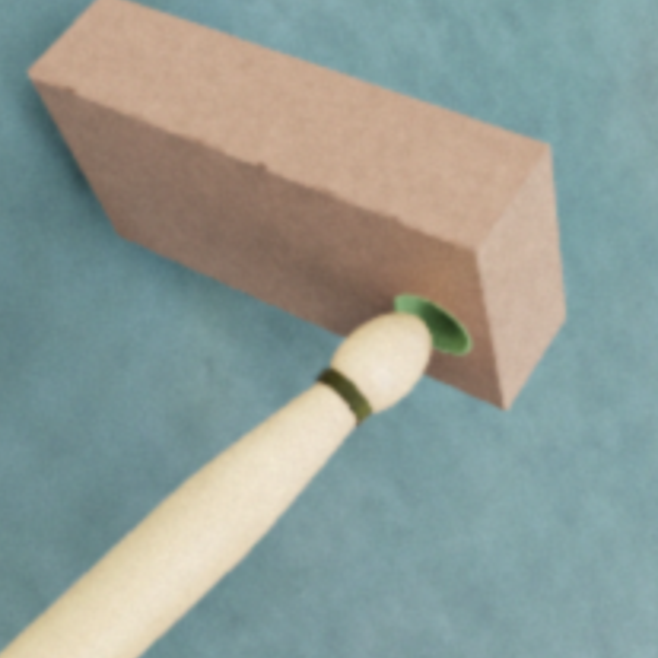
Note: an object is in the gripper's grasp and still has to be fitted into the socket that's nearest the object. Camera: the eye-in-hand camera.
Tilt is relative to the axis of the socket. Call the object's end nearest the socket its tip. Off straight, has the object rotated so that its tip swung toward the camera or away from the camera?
Toward the camera

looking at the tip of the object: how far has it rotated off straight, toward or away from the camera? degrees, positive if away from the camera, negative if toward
-5°

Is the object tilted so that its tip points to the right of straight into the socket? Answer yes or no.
yes

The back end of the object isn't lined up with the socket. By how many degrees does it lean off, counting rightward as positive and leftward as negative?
-11°

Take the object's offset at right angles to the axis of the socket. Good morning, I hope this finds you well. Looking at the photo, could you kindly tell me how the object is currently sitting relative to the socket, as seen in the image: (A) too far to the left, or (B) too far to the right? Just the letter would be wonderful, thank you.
A
